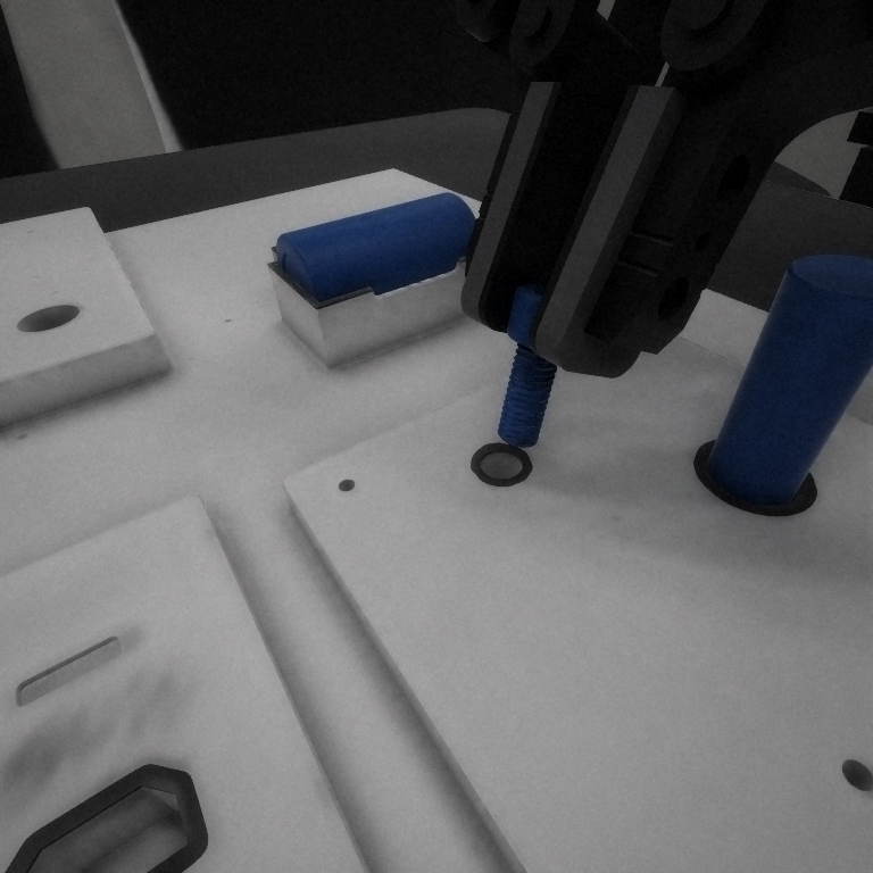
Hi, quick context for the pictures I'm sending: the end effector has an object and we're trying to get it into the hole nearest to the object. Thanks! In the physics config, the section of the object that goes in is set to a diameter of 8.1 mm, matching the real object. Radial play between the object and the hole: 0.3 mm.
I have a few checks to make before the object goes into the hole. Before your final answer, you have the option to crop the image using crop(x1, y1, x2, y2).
crop(390, 290, 610, 510)
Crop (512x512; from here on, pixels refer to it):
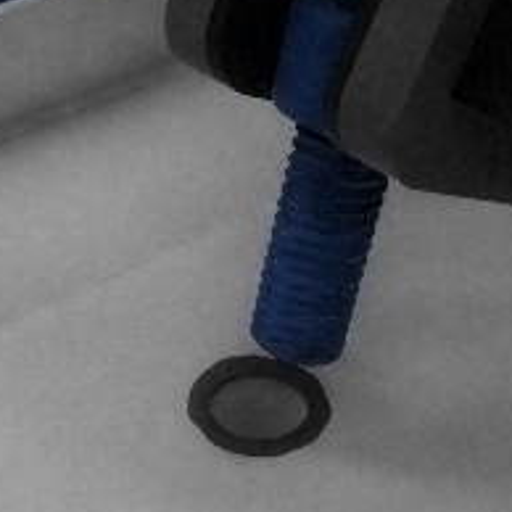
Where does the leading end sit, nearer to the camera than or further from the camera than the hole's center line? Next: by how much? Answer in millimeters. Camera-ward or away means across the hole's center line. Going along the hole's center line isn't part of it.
0 mm
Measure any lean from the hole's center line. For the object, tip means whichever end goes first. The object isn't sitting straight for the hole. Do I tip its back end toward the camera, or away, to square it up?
Toward
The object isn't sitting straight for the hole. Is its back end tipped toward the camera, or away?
Away
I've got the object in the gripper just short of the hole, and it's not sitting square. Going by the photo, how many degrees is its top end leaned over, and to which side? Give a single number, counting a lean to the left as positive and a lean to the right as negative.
-8°
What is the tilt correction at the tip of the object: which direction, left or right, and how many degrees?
Right, 8°
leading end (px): (295, 342)
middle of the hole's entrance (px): (258, 403)
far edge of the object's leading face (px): (294, 319)
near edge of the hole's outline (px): (256, 439)
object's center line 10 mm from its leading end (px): (320, 236)
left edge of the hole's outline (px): (209, 400)
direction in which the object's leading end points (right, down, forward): [-0.13, 0.86, 0.50]
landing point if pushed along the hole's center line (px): (290, 405)
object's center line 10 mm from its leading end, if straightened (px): (302, 248)
